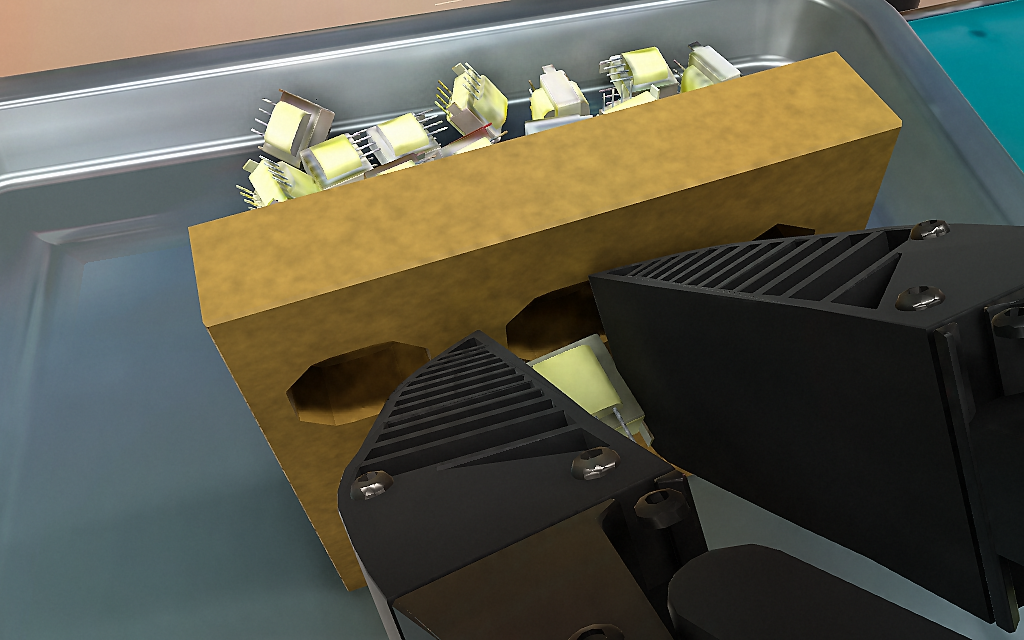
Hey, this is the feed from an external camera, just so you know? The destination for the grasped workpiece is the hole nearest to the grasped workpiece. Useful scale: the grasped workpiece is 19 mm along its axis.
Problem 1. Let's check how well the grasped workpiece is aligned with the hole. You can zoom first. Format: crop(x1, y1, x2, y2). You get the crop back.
crop(340, 110, 730, 500)
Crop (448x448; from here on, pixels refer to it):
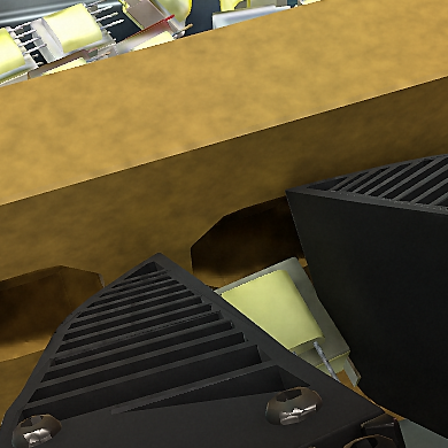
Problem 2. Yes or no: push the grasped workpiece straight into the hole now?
No. Tilt the grasped workpiece's rear end 4 degrees to the left and 12 degrees toward the viewer, pivoting on its leading end. Move the grasped workpiece 6.7 mm to the right and 1.6 mm toward the viewer. Then push it straight in.
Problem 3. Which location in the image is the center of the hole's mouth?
x=267, y=242
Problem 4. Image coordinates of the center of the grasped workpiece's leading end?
x=232, y=291
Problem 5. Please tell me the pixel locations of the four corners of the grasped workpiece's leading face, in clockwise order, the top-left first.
x=170, y=307, x=296, y=253, x=290, y=277, x=170, y=329
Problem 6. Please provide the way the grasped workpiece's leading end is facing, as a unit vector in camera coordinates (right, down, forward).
[-0.43, -0.80, 0.42]
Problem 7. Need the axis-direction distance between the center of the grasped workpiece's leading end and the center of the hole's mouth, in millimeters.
3.6 mm
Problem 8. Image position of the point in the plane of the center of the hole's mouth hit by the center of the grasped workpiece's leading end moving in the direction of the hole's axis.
x=223, y=270
